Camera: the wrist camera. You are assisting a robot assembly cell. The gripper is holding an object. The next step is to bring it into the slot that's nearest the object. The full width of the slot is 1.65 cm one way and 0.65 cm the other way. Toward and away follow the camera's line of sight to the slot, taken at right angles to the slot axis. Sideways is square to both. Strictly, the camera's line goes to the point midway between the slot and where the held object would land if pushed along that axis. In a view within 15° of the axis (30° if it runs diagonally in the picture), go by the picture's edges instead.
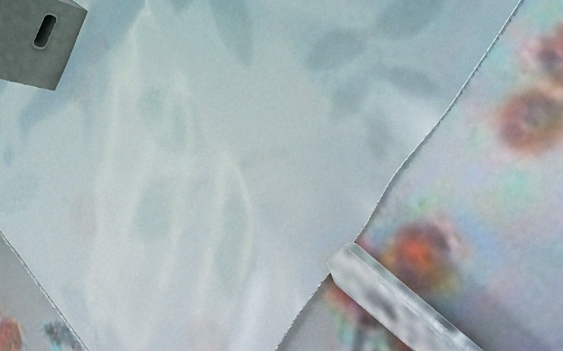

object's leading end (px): [332, 254]
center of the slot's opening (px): [45, 31]
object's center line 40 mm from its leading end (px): [429, 335]
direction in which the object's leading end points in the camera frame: [-0.72, -0.57, 0.39]
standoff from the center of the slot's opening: 181.7 mm
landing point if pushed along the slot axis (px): [50, 30]
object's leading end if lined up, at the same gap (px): [327, 257]

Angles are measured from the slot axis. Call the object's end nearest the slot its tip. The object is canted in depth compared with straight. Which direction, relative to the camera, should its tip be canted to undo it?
Away from the camera

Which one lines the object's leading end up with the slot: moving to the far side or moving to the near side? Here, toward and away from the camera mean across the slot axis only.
near side

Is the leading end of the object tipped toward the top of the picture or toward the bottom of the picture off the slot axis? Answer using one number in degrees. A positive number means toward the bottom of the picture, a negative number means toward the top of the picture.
-1.4

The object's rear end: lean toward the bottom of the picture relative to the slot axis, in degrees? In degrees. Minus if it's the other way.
1.4

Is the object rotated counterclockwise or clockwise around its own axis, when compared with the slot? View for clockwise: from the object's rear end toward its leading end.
counterclockwise
